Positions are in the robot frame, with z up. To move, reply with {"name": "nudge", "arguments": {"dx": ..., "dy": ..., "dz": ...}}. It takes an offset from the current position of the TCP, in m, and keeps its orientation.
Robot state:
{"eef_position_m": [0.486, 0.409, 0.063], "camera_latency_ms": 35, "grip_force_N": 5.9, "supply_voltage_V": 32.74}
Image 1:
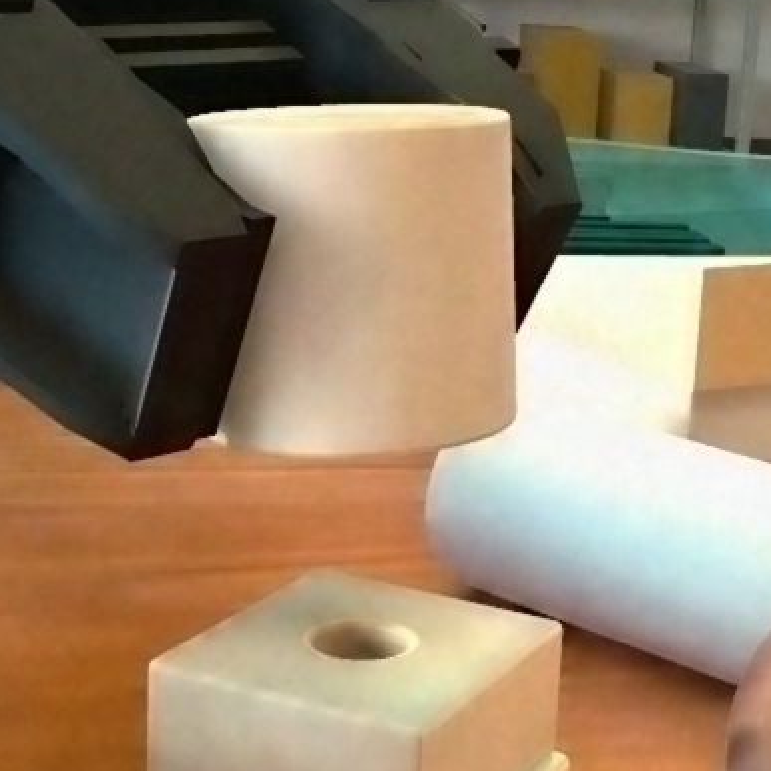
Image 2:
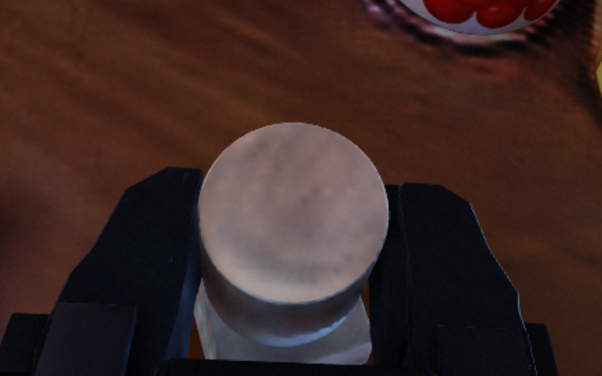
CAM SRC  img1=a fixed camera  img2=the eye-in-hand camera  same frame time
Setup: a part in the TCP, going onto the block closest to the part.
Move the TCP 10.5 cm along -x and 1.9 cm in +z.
{"name": "nudge", "arguments": {"dx": -0.105, "dy": 0.000, "dz": 0.019}}
